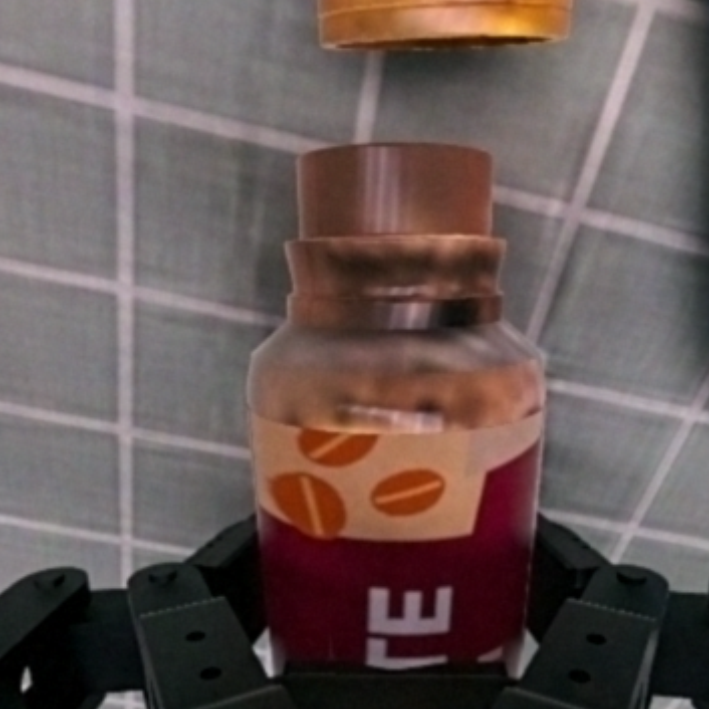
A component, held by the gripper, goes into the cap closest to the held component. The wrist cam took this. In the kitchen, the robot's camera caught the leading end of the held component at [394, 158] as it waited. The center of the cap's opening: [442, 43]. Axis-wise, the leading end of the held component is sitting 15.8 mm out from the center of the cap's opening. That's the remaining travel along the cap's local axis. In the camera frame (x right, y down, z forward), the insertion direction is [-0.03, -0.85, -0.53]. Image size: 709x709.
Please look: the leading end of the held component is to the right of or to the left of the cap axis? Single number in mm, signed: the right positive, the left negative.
-7.7
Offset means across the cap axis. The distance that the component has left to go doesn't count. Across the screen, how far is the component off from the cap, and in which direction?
7.7 mm to the left
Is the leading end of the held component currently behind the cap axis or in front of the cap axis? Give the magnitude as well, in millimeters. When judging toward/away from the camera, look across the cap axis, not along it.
Can't tell exactly from this view: probably between 16.0 mm in front and 6.0 mm behind. A closer look or another angle would help.
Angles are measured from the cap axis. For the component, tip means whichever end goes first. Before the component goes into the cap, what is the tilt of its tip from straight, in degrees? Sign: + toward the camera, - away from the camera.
-13°
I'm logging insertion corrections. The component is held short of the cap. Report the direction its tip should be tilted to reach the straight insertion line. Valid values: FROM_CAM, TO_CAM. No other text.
TO_CAM
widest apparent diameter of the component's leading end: 197 px
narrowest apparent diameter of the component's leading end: 30 px
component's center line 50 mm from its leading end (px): [395, 446]
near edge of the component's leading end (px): [391, 141]
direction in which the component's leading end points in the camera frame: [-0.01, -0.95, -0.33]
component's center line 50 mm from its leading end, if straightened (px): [398, 425]
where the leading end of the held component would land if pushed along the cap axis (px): [393, 44]
